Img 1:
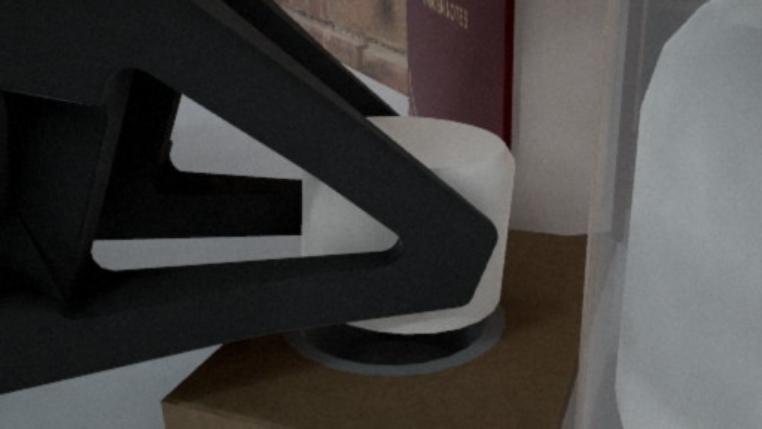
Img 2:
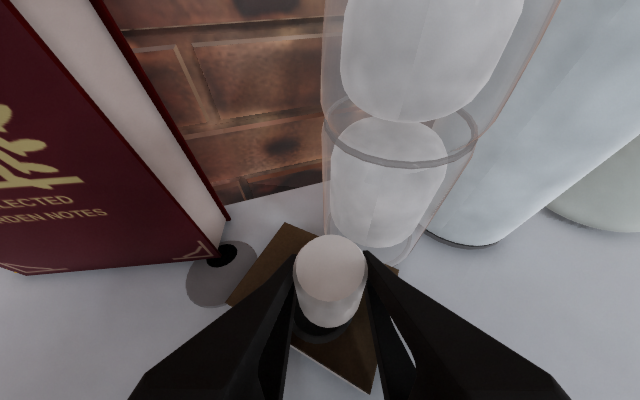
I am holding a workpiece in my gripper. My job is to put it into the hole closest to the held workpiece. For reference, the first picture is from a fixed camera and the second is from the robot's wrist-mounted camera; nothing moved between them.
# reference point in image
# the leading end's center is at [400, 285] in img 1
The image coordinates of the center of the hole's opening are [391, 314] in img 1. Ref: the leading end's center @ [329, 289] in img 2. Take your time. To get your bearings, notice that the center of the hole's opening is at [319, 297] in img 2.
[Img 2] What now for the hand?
Swing the workpiece's upper end 4 degrees to the near side, pivoting on its leading end. Move the workpiece 5.6 mm left and 1.6 mm to the near side. Then push it straight in.
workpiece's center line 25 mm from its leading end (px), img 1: [405, 160]
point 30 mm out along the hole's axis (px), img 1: [385, 175]
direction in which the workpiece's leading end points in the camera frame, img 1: [-0.03, 0.93, 0.37]
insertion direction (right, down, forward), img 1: [0.04, 0.92, 0.38]
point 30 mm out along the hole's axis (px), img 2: [318, 279]
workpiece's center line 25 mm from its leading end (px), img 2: [330, 268]
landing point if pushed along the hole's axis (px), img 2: [329, 295]
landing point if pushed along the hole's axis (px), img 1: [401, 328]
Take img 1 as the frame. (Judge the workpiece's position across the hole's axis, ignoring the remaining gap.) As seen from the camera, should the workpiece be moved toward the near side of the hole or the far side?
far
